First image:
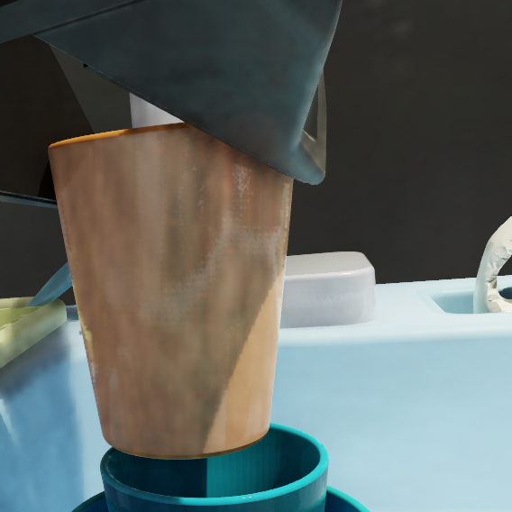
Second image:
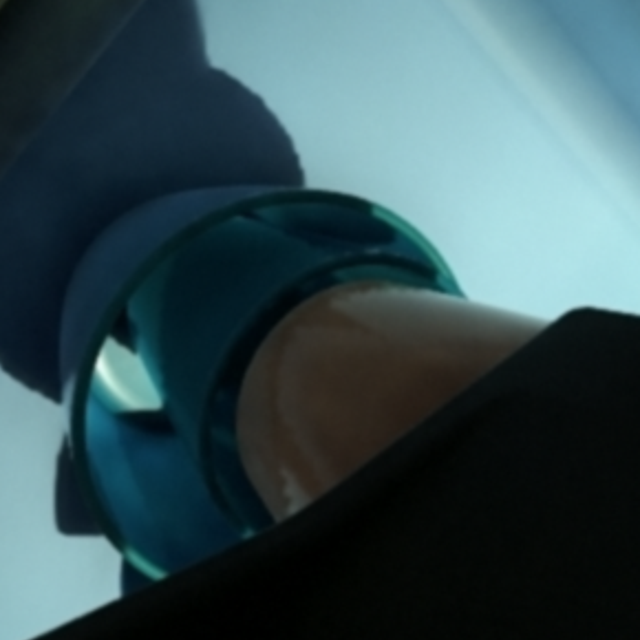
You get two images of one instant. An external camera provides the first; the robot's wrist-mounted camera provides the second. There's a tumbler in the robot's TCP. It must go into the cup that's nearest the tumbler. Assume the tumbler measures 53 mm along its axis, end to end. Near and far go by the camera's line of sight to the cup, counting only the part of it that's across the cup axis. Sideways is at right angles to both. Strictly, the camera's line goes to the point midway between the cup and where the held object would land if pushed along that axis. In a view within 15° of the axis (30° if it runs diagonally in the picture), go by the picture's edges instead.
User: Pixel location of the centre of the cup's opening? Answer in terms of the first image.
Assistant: (210, 454)

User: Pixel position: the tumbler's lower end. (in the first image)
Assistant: (184, 433)

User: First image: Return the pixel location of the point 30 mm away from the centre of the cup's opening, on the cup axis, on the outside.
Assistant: (200, 292)

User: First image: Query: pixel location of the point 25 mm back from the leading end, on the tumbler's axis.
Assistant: (177, 299)

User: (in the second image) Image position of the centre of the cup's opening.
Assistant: (358, 414)

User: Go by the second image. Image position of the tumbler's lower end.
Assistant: (352, 401)

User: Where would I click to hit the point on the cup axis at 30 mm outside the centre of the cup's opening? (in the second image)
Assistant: (497, 524)

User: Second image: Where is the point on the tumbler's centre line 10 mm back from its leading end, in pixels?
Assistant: (395, 432)

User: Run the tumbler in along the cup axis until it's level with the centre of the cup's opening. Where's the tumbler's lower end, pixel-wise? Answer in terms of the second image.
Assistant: (337, 390)

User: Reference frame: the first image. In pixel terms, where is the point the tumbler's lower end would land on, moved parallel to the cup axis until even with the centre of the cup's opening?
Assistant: (185, 452)

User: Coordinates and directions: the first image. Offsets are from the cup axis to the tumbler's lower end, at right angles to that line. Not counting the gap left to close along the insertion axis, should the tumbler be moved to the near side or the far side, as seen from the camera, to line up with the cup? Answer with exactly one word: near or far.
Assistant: near

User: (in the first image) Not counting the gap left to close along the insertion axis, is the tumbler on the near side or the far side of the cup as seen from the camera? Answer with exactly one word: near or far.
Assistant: far

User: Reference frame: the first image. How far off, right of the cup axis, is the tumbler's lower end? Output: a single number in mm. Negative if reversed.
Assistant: -4.5

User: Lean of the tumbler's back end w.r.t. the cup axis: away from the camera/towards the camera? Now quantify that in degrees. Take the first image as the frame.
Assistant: 1° away

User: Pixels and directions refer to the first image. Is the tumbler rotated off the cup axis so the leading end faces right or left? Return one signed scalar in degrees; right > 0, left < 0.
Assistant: -1

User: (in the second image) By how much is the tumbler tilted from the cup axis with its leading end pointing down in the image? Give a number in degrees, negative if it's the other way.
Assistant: 1
